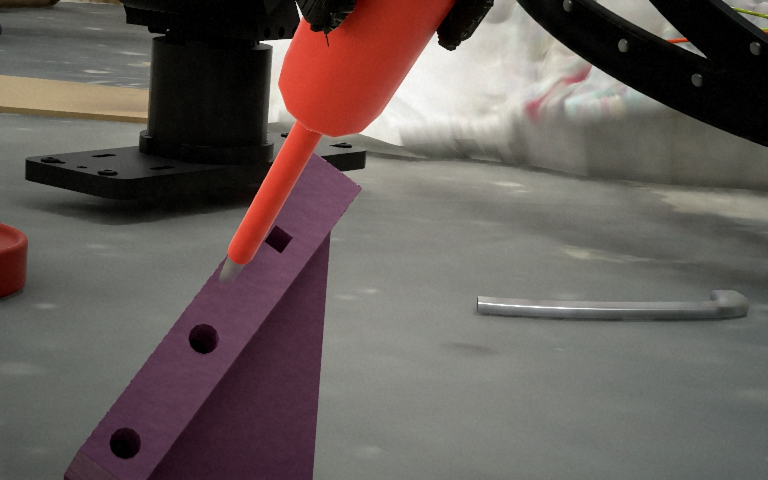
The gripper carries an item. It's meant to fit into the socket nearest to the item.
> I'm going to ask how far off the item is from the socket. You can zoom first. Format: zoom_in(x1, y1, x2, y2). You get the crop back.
zoom_in(140, 210, 320, 390)
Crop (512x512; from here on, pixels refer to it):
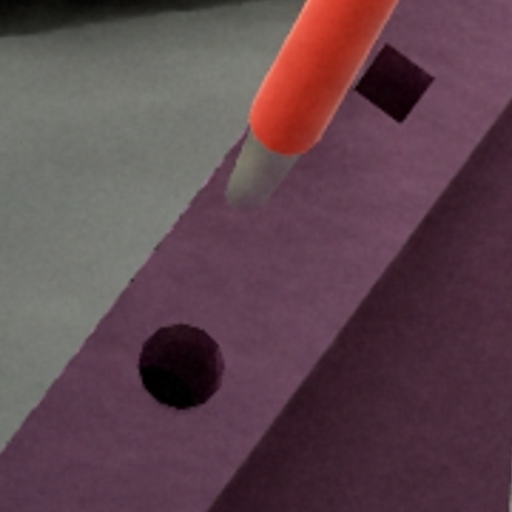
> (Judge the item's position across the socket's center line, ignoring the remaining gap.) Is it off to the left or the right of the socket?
right
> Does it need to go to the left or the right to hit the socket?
left
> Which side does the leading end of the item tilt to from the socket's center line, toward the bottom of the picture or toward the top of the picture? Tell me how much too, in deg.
Down, 9°
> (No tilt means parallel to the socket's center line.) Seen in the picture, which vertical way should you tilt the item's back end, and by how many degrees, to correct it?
Down, 9°
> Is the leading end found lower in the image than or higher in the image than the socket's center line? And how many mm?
Higher, 10.4 mm
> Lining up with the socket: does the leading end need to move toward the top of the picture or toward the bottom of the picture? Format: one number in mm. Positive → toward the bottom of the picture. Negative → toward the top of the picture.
10.4
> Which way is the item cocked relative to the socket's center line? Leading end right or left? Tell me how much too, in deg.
Left, 3°
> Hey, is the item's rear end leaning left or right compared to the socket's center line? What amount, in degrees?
Right, 3°
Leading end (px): (245, 195)
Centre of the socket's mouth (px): (181, 366)
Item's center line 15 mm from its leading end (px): (288, 117)
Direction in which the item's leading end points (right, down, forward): [-0.29, 0.43, 0.86]
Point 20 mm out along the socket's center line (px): (222, 308)
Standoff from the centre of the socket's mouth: 16.7 mm
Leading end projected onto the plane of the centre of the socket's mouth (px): (210, 246)
